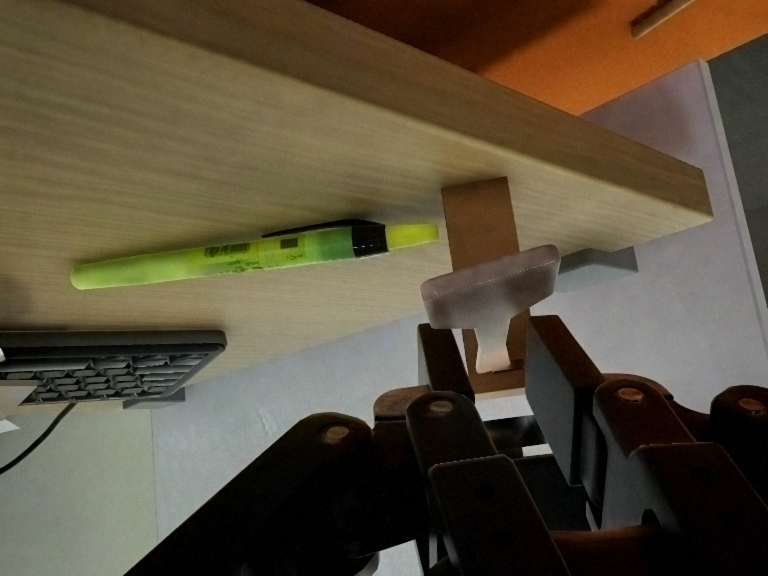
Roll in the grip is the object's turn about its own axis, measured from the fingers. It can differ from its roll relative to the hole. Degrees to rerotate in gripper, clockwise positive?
+11°
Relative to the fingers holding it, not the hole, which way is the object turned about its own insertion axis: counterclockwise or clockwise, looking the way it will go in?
Counterclockwise
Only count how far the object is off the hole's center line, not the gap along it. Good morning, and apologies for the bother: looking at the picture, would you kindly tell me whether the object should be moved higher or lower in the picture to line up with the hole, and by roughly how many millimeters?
Higher, by 1 mm
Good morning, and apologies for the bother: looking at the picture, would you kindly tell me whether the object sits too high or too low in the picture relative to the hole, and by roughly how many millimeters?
Too low, by 1 mm
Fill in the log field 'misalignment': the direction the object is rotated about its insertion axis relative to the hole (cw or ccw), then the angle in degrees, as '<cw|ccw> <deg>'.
ccw 8
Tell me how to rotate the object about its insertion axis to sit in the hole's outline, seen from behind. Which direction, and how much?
Clockwise, 8 degrees
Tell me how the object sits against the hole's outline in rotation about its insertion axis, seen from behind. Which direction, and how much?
Counterclockwise, 8 degrees
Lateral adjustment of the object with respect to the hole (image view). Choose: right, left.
Right
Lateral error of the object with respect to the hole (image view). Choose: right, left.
Left
